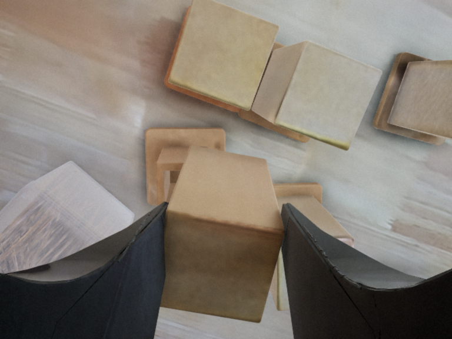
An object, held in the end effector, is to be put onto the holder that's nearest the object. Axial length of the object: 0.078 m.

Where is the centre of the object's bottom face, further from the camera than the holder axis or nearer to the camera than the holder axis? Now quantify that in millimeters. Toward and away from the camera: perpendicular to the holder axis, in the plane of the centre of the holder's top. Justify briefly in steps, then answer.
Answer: Leading end at [221, 187], holder at [184, 188]
Gap along the axis ≈ 8.2 mm
Pushed straight on, it lands at [220, 183]
Its miss has a component of 2.5 px nearer to the camera
Scale that way ≈ 1.66 px/mm
Offset = 2.5 / 1.66 = 1.5 mm
So: 1.5 mm nearer

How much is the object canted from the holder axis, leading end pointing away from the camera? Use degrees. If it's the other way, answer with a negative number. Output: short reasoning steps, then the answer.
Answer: If it were straight, the object would be seen about 17° from end-on
It's seen about 23° from end-on
Its back end leans 23 - 17 = 6° further from the camera, so its leading end points nearer to the camera
So: -6

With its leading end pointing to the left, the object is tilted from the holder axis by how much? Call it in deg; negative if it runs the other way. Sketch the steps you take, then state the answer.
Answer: Leading end at [221, 187]
50 mm back along its center line: [219, 232]
If it were straight, that would be at [230, 221]
The difference has a component of 11.7 px to the left
At about 2.31 px/mm, that's 11.7 / 2.31 = 5.1 mm
Its back end leans asin(5.1 / 50) = 6° that way, so its leading end points to the right
So: -6

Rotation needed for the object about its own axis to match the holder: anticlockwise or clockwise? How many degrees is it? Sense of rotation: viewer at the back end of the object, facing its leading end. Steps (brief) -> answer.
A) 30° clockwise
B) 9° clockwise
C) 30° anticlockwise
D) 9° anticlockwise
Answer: Across its leading end, its midline runs from [184, 181] to [259, 194]
Matched to the holder, that would run from [183, 186] to [259, 188]
So it's rolled about 9° clockwise
So: D
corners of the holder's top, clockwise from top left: [155, 162], [211, 162], [211, 213], [157, 214]
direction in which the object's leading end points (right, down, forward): [0.01, -0.35, 0.94]
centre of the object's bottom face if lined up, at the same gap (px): [183, 193]
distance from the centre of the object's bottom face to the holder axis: 21.4 mm
